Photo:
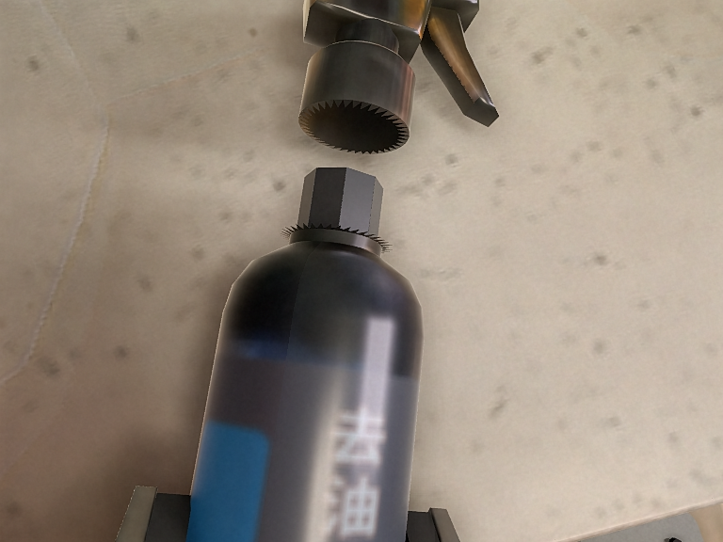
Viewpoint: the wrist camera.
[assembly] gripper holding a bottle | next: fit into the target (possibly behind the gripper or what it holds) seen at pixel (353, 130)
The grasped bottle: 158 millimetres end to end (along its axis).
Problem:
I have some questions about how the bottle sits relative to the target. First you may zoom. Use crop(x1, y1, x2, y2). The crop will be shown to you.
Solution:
crop(200, 110, 610, 520)
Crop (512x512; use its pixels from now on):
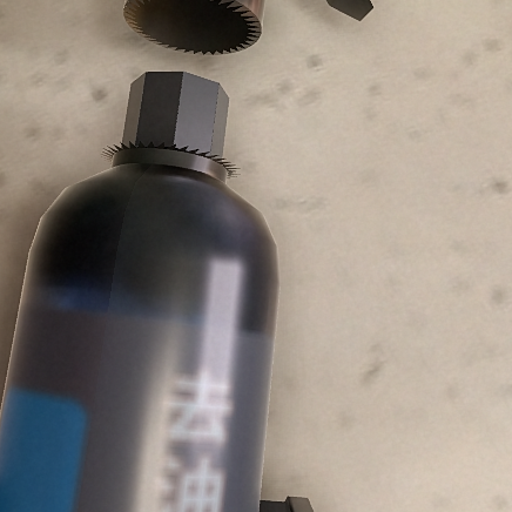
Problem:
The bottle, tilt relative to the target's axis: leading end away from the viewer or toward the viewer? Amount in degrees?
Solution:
0.0°
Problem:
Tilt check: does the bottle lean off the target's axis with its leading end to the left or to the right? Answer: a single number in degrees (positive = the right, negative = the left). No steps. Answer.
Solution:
-0.6
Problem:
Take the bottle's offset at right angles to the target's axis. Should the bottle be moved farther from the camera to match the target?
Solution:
No
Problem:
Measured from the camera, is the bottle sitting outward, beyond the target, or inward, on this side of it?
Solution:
Outward
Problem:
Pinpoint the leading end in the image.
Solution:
x=180, y=90
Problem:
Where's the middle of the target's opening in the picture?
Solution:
x=192, y=25
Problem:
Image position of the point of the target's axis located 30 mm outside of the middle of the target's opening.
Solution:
x=172, y=159
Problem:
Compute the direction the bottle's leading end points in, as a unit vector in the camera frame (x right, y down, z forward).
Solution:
[0.12, -0.97, 0.21]
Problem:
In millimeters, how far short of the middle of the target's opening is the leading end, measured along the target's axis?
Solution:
14 mm
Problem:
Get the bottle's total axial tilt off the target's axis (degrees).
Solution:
0.6
